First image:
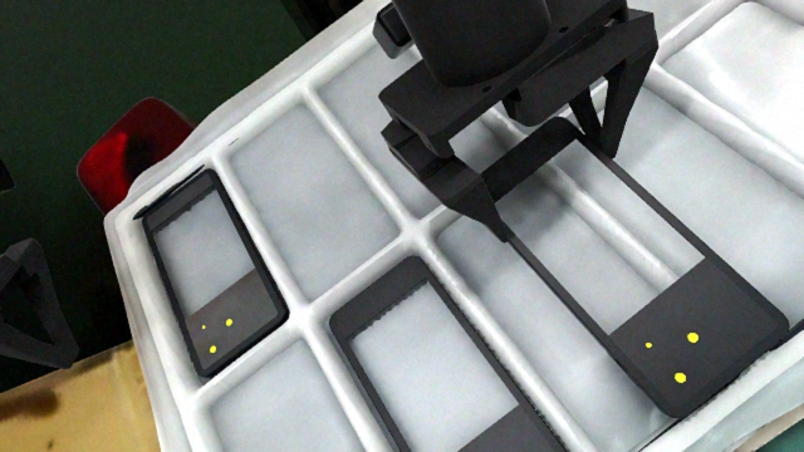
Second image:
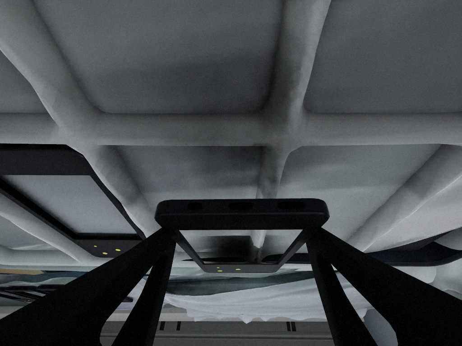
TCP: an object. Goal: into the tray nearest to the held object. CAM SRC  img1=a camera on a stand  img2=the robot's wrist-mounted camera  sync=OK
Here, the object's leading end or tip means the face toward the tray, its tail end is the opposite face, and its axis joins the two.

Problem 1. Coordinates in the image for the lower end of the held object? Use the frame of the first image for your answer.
(608, 253)
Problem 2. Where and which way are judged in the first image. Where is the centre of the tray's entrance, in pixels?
(562, 288)
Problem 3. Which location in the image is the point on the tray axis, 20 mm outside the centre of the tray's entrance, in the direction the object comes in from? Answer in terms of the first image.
(561, 277)
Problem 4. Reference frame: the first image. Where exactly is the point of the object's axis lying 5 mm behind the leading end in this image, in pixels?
(610, 250)
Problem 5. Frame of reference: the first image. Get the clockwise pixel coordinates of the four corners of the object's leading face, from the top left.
(462, 192), (558, 116), (791, 328), (672, 425)
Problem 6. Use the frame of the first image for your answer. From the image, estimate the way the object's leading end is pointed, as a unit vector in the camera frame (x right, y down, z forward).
[0.22, 0.31, 0.92]
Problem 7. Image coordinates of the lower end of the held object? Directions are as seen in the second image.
(240, 247)
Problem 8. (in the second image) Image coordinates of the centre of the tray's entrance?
(202, 229)
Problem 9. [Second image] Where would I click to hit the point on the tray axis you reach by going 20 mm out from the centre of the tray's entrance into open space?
(199, 255)
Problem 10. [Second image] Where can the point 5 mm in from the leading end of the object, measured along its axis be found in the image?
(240, 254)
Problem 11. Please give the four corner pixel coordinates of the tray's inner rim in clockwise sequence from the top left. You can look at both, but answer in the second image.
(79, 145), (279, 144), (253, 264), (170, 264)
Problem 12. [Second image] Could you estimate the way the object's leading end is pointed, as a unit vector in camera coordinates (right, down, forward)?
[0.01, -0.83, 0.56]
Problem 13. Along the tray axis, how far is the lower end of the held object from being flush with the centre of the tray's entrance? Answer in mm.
12 mm
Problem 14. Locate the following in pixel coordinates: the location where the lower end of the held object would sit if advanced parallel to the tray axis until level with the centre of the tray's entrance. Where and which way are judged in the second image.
(239, 231)
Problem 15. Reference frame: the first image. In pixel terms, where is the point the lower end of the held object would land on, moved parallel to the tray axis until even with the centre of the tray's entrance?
(607, 260)
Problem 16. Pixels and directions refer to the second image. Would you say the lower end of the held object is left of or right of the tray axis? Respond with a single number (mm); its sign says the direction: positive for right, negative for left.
30
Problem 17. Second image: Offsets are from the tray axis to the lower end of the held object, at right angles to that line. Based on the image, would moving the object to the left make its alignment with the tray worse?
No
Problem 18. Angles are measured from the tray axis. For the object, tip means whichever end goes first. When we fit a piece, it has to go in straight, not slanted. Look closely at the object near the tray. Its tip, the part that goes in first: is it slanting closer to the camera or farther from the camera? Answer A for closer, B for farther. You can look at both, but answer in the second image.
A
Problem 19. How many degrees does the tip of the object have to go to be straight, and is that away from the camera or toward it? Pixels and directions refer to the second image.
7°, away from the camera
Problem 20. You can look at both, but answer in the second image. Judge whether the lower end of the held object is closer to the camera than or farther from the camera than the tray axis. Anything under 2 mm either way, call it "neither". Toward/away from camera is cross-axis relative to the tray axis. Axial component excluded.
neither
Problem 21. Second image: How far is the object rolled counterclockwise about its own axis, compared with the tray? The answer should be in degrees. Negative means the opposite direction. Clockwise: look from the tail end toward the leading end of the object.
1
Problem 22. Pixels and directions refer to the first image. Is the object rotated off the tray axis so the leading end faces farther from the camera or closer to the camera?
farther
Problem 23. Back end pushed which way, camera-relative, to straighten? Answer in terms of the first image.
Away from the camera.
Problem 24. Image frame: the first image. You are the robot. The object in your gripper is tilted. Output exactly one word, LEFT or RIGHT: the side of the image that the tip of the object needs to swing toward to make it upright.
RIGHT
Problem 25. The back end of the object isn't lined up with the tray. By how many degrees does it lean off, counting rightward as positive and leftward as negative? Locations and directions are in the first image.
+5°
